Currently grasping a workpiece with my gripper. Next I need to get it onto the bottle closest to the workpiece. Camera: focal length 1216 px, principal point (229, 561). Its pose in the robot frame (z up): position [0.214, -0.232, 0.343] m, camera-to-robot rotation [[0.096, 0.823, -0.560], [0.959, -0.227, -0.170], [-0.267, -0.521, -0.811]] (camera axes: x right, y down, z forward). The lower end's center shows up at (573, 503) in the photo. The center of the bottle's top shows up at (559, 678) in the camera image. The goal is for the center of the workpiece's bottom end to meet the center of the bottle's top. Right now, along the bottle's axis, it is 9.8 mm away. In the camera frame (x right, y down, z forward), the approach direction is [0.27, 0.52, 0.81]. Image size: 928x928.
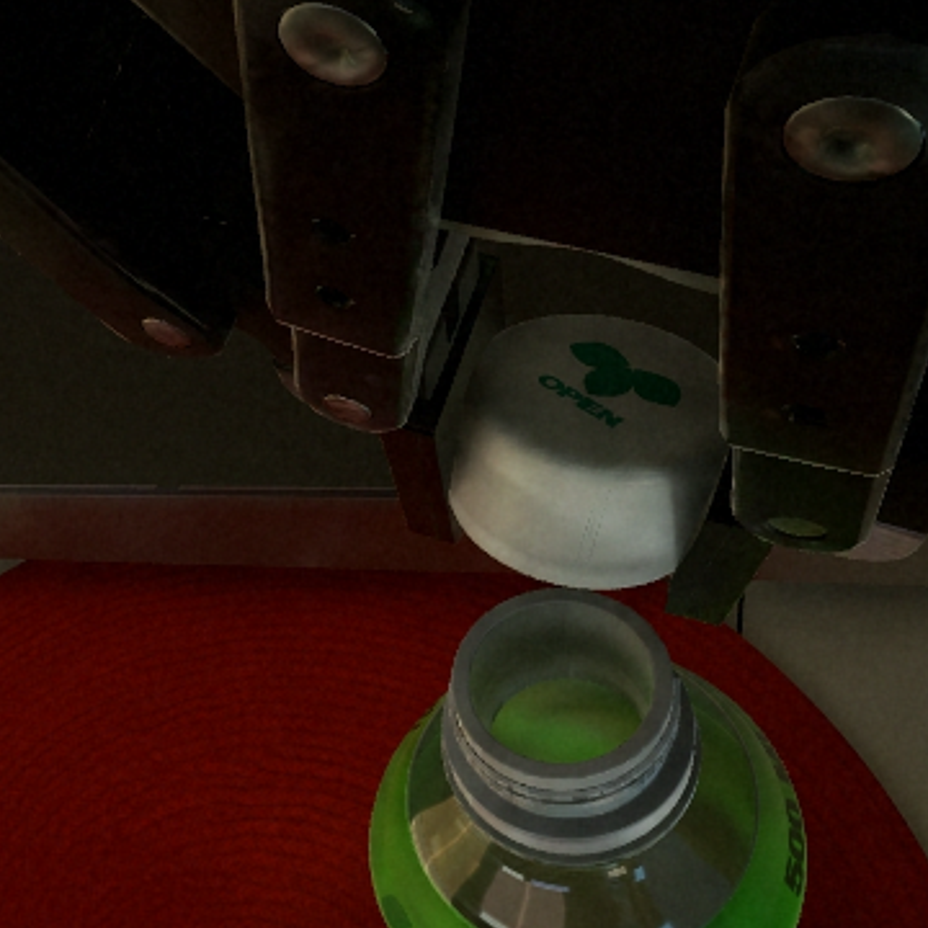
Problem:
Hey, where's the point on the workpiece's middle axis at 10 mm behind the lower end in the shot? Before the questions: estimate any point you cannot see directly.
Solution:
(591, 437)
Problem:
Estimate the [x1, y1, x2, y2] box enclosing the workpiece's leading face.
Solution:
[446, 425, 705, 595]
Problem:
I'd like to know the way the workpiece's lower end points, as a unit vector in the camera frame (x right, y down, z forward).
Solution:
[0.00, 0.71, 0.70]
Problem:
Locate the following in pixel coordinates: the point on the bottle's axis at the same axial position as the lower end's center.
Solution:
(555, 638)
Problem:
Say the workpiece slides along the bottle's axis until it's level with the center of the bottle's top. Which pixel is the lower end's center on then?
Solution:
(576, 548)
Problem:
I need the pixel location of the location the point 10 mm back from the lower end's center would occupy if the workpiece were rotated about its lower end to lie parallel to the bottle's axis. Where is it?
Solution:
(570, 453)
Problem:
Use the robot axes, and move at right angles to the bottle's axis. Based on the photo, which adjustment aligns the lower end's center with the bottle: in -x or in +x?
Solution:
+x
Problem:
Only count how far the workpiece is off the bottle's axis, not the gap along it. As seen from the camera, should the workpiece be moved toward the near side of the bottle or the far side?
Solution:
near
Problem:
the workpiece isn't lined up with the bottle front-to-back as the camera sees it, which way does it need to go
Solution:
forward, toward the camera
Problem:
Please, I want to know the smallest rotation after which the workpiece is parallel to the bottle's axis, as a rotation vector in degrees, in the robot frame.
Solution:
[16, 11, 0]
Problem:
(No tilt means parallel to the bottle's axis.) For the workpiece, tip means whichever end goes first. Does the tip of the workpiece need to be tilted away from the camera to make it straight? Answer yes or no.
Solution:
yes
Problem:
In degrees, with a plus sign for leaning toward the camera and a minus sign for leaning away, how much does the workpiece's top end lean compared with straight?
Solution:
-14°
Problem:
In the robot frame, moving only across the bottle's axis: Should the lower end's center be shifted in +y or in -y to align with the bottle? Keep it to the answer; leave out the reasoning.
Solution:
-y
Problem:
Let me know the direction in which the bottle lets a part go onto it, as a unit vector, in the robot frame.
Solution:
[0.00, 0.00, -1.00]
